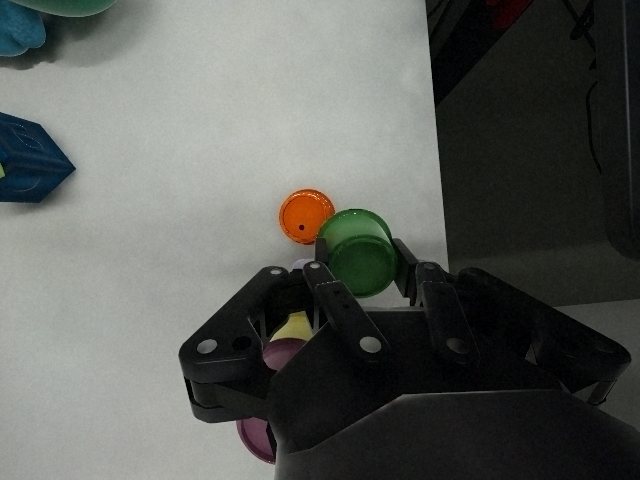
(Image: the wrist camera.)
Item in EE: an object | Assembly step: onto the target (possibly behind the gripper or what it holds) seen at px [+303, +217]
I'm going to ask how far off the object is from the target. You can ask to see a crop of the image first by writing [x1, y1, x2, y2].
[240, 100, 500, 360]
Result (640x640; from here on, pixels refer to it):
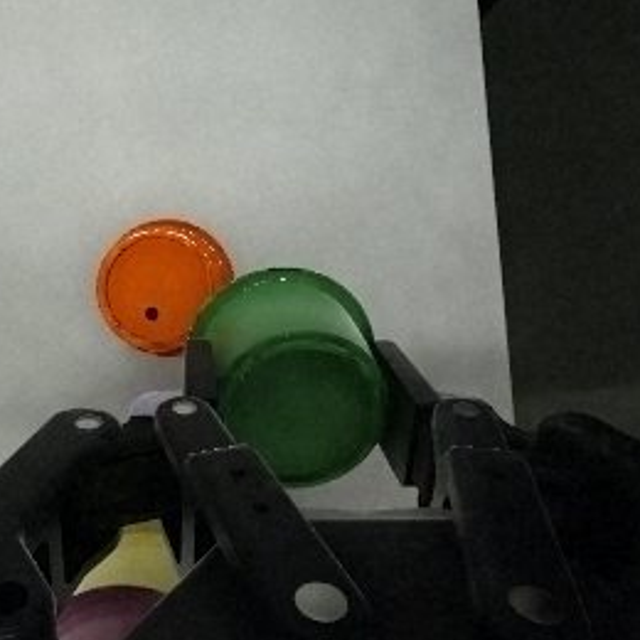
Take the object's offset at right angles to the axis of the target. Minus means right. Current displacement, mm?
-38.3 mm
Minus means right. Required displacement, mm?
38.3 mm
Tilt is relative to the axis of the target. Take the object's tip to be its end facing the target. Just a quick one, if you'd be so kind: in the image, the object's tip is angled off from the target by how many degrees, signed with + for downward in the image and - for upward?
-17°
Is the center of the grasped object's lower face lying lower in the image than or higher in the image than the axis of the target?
Lower
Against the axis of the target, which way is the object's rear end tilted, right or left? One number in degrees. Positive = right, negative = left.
5
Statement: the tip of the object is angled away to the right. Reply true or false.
false
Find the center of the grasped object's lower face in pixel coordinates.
(278, 356)
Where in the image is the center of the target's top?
(156, 289)
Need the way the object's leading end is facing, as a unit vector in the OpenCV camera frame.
[-0.03, -0.39, 0.92]
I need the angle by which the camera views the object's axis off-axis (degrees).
26°
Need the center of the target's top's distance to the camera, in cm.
20.8 cm
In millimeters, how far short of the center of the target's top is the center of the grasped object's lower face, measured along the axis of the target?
Unclear when looking along the axis: probably 6 to 27 mm. A look from the side would help.
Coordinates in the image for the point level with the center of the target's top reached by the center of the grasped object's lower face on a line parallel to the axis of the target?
(274, 349)
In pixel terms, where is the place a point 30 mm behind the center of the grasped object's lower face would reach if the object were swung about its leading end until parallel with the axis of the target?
(286, 371)
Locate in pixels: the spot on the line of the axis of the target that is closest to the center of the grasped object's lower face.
(147, 290)
